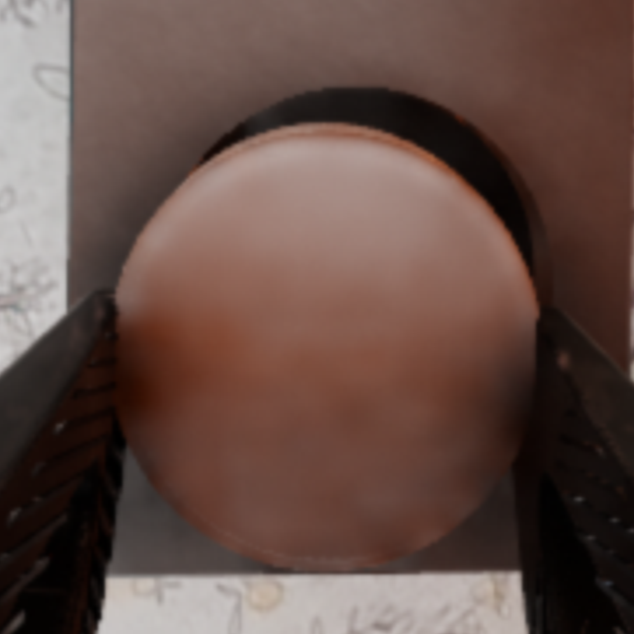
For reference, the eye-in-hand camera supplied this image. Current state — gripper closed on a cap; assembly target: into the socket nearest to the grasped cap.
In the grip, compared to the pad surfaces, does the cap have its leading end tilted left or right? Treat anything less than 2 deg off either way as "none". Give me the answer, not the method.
none

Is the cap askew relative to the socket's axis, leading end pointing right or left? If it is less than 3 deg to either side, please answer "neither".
neither

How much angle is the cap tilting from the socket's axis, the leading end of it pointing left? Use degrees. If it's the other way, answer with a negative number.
-1.8

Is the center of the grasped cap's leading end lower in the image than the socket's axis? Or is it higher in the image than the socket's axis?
Lower

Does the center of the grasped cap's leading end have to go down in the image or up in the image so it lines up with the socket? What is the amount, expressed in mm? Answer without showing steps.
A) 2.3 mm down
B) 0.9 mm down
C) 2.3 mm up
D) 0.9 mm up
C

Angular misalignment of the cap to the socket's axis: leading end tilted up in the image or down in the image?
Down

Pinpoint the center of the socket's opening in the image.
(355, 286)

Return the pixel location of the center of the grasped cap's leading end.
(324, 319)

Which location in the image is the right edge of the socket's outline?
(553, 284)

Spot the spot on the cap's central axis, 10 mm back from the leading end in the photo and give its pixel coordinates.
(325, 341)

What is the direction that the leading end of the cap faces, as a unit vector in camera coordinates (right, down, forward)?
[-0.02, 0.05, 1.00]

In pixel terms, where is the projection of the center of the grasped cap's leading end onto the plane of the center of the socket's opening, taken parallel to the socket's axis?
(323, 308)

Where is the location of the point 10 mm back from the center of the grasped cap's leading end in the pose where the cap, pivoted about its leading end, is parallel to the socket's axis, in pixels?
(328, 346)
